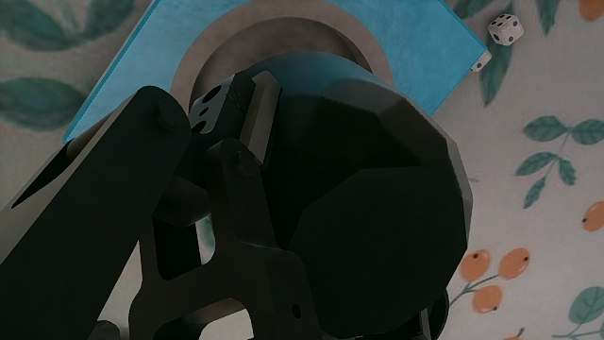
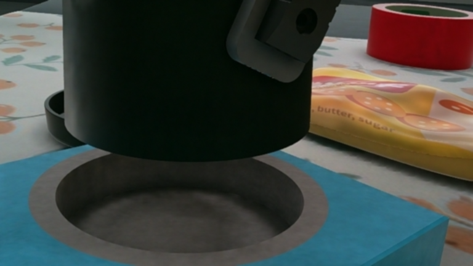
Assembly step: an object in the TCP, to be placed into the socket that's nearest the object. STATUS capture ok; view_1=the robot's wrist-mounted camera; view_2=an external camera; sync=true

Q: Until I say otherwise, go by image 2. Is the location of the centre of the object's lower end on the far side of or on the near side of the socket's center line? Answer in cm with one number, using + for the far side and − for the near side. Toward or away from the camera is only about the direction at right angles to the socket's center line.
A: 0.77

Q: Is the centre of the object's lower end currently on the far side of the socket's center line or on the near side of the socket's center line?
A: Far side

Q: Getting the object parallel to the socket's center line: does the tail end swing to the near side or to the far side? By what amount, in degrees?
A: 0 deg

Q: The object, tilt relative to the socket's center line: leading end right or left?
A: Right

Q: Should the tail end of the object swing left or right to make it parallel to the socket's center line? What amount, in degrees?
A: Right, 2 deg

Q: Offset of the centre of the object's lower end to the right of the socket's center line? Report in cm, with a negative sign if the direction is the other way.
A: 0.13

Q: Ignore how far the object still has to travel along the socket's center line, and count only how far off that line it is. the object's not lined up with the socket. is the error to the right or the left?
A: to the right
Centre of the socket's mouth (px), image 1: (287, 118)
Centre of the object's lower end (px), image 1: (302, 157)
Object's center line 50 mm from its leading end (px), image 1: (352, 223)
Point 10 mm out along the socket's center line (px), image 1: (293, 126)
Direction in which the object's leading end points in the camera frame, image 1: [-0.28, -0.39, 0.88]
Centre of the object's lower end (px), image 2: (189, 116)
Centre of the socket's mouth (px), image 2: (182, 189)
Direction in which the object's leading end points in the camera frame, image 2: [-0.04, 0.94, 0.33]
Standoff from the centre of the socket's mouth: 2.22 cm
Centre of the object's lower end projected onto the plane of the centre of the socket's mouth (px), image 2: (186, 179)
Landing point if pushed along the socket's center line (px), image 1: (288, 136)
